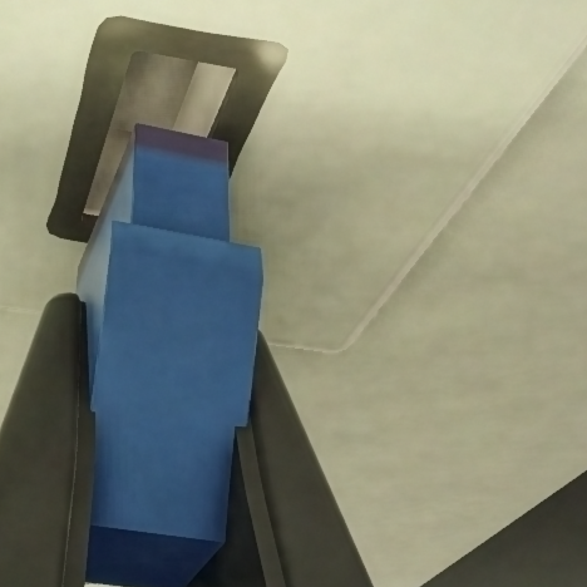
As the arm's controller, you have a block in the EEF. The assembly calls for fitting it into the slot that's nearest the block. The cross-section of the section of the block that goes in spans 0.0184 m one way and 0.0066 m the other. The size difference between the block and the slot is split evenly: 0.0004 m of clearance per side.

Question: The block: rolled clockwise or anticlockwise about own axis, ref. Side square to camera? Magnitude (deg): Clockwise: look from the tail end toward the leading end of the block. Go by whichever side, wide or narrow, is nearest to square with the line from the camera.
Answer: clockwise, 14.2°
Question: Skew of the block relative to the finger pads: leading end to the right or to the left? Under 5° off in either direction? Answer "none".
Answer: none
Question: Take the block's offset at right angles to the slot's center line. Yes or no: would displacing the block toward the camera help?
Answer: Yes
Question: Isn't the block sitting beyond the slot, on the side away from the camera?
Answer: Yes
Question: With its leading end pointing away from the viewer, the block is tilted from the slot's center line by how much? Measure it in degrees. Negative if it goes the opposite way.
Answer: -0.4
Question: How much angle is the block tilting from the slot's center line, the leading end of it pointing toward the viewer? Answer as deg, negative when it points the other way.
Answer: 0.4
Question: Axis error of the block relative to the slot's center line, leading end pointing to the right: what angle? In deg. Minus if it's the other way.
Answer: 0.9
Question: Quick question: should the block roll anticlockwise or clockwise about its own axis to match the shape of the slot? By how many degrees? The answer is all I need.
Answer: anticlockwise, 2.1°
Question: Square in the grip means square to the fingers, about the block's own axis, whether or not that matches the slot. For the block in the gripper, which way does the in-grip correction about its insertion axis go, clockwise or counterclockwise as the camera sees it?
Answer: counterclockwise
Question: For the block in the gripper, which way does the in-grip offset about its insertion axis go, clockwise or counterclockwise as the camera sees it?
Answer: clockwise
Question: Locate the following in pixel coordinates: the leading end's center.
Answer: [146, 210]
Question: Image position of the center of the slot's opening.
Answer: [152, 153]
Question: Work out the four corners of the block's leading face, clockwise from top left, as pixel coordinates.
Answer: [136, 122], [228, 141], [155, 281], [77, 267]
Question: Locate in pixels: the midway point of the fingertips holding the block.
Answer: [144, 373]
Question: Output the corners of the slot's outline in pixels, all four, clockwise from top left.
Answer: [132, 48], [242, 69], [169, 236], [78, 222]
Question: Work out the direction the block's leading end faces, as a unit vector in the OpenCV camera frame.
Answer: [0.03, -0.77, 0.64]
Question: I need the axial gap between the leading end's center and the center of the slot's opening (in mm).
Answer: 2.1 mm
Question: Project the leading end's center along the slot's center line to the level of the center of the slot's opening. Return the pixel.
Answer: [146, 188]
